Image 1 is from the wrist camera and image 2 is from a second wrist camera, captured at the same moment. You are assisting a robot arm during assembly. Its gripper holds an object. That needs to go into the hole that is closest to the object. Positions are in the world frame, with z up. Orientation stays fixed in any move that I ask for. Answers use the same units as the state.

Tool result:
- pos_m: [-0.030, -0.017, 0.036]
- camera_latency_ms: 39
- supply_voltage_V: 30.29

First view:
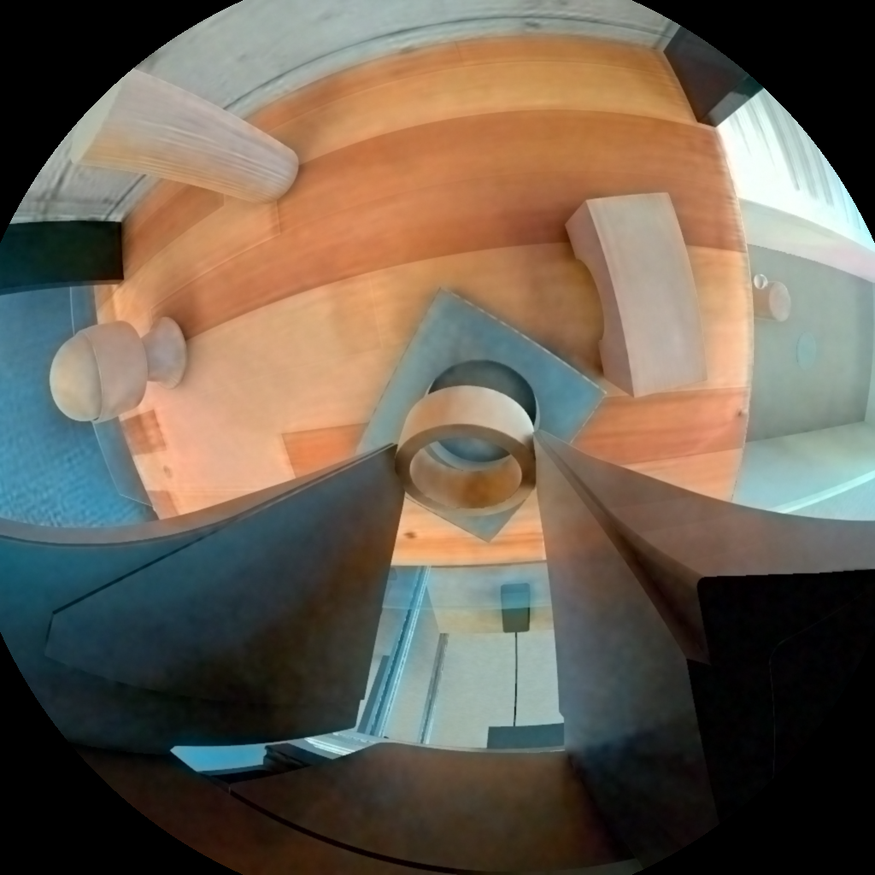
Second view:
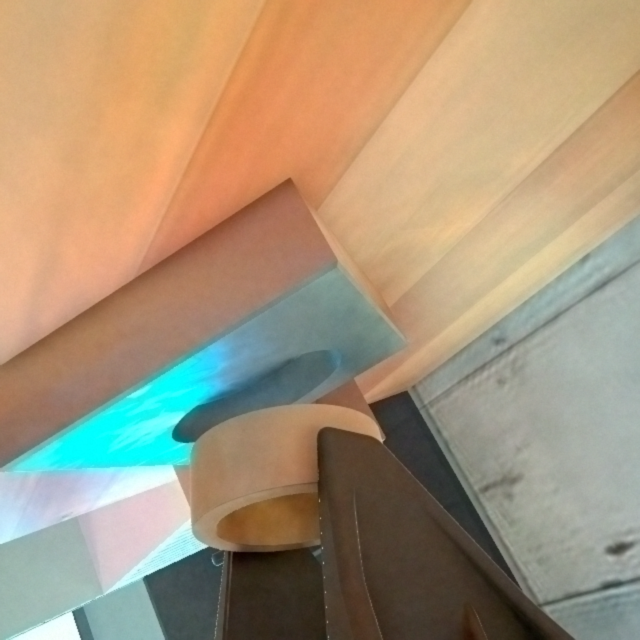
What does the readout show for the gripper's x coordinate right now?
-0.030 m
